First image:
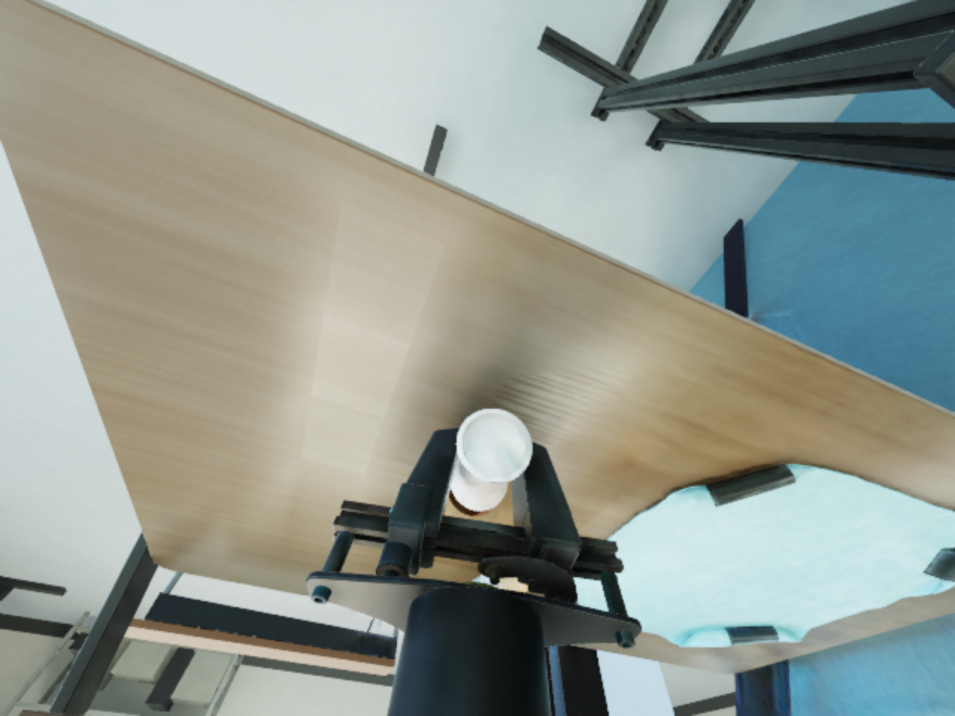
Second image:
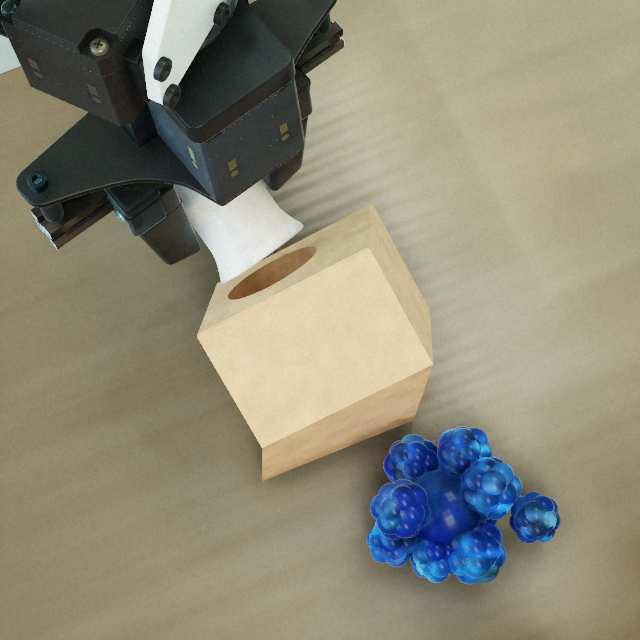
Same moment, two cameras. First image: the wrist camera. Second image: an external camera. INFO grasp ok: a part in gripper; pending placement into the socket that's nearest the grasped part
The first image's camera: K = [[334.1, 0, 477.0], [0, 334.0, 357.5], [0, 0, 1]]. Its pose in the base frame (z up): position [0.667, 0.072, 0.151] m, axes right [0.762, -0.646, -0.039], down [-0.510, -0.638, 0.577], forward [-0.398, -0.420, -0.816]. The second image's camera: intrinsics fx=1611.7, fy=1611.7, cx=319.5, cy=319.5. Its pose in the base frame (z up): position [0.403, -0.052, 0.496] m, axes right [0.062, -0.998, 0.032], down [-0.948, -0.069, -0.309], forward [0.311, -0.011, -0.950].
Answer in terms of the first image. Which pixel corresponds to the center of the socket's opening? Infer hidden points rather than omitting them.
(475, 484)
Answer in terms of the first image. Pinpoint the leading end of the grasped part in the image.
(479, 479)
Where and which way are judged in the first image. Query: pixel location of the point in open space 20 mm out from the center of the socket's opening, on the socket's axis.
(482, 481)
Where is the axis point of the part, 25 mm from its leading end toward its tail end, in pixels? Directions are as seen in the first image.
(485, 464)
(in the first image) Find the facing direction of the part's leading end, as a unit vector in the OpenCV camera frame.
[-0.11, 0.57, 0.81]
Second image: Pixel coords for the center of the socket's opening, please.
(272, 272)
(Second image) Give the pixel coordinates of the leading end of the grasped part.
(263, 255)
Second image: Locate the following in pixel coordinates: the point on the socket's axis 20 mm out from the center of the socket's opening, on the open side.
(239, 214)
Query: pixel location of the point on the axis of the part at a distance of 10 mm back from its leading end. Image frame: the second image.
(243, 227)
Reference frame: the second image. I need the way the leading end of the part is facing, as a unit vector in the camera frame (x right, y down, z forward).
[0.58, 0.81, 0.10]
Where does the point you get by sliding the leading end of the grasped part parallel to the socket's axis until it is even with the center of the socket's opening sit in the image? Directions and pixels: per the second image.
(272, 271)
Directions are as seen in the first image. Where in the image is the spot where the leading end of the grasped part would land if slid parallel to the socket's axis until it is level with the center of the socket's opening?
(477, 480)
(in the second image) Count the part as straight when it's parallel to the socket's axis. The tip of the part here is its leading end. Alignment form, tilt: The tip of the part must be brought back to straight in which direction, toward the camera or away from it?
The tip must be brought back 8° away from the camera.
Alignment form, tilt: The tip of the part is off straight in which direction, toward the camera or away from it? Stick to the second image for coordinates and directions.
The tip is off straight by 8° toward the camera.
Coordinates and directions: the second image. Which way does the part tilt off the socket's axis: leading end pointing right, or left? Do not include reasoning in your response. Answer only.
Right
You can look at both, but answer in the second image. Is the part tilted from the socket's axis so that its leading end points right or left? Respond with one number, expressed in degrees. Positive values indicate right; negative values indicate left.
6
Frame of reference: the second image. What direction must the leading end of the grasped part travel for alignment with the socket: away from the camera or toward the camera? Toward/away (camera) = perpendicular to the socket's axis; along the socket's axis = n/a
Toward
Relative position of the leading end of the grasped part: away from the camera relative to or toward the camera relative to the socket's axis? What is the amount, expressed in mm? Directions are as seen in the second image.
2 mm away
